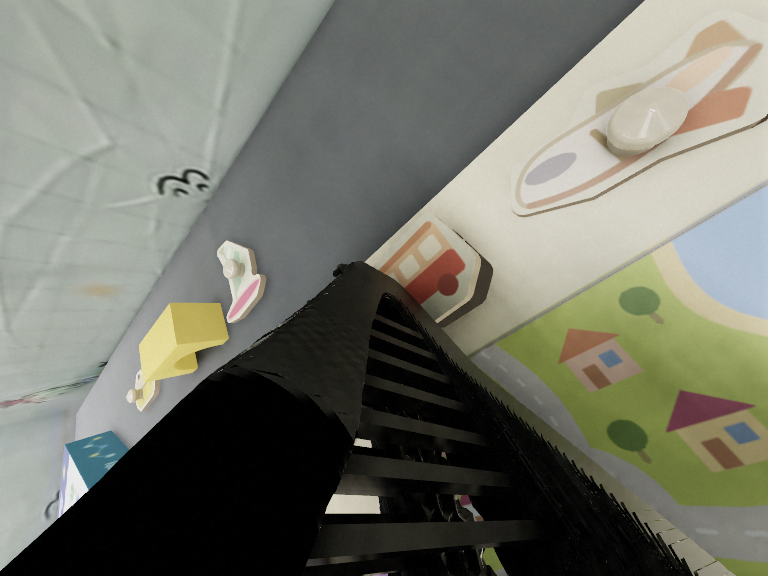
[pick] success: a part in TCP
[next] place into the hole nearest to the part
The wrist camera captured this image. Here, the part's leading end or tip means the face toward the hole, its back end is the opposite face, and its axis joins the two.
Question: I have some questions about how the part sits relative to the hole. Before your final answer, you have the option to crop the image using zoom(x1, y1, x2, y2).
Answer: zoom(280, 190, 570, 480)
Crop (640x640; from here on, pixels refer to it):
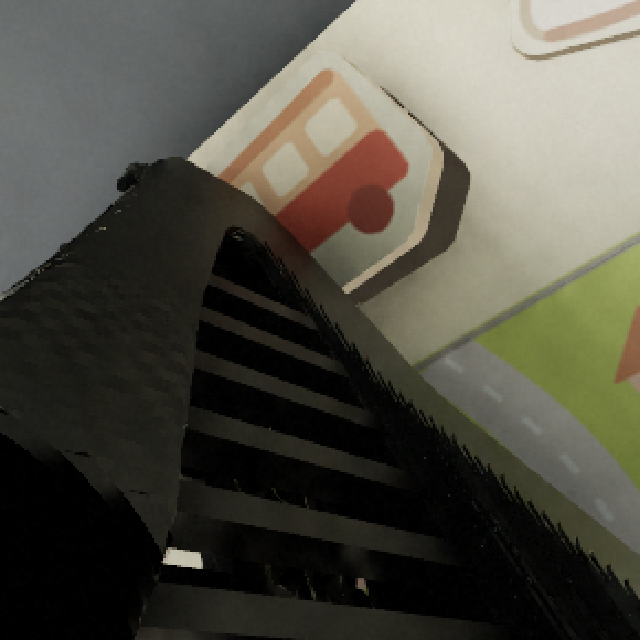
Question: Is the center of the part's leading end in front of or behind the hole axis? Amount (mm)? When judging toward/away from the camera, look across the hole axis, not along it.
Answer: 0.5 mm behind
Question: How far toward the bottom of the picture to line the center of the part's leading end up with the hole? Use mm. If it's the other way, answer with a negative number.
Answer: 0.2
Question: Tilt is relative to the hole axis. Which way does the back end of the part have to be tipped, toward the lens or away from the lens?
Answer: Toward the lens
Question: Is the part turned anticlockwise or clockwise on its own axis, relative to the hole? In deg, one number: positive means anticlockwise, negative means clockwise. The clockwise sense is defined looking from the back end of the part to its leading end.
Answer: 1
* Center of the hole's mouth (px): [276, 258]
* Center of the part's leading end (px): [243, 256]
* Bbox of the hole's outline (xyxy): [133, 85, 468, 393]
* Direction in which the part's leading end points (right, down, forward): [0.64, 0.07, 0.76]
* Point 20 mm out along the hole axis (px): [211, 258]
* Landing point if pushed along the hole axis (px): [273, 256]
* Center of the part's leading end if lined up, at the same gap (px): [245, 258]
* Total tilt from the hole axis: 9°
